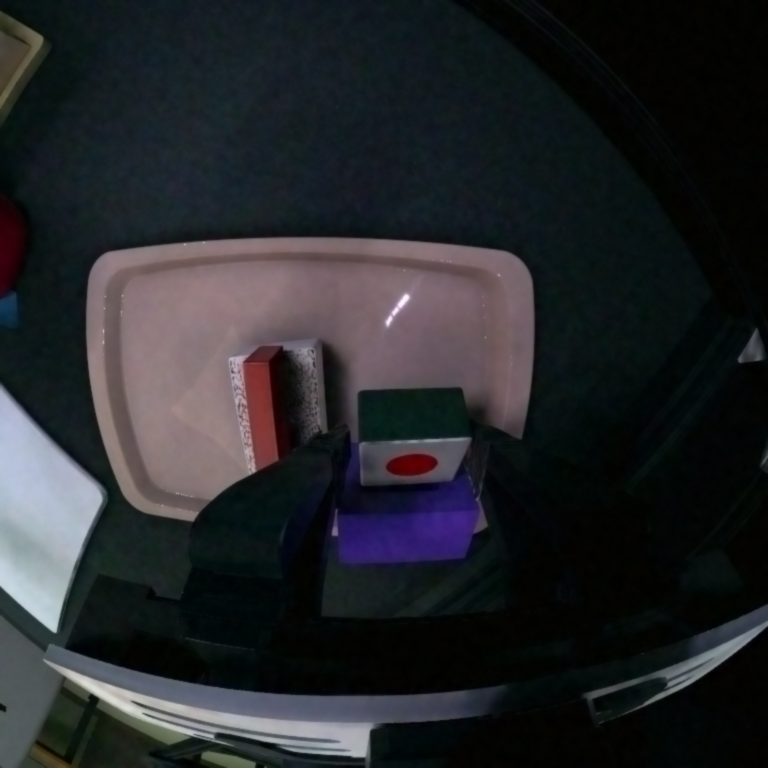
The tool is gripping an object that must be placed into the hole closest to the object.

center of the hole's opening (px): (405, 473)
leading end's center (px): (405, 462)
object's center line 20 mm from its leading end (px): (408, 438)
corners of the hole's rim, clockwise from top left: (358, 456), (444, 455), (454, 489), (359, 492)
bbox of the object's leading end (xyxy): [359, 438, 453, 487]
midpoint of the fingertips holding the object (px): (408, 429)
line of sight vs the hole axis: 47°
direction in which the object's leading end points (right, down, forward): [-0.01, 0.61, 0.79]
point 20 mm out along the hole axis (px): (409, 435)
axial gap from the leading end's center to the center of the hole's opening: 6 mm
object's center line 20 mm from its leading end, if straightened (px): (409, 422)
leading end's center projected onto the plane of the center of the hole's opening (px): (404, 472)
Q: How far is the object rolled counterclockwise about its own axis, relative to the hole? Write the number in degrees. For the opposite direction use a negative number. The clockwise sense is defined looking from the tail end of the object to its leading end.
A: 0
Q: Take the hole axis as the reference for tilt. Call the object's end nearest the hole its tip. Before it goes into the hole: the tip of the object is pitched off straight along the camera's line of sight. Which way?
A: Away from the lens
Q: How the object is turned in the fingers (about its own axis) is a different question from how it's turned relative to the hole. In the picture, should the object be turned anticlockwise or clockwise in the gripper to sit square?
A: clockwise
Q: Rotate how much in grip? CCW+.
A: -3°
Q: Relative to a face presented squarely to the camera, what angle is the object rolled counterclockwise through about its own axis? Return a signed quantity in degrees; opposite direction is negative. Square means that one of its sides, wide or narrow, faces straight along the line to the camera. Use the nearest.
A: 12
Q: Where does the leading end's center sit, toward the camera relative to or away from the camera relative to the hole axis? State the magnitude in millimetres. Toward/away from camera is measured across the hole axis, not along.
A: 0 mm
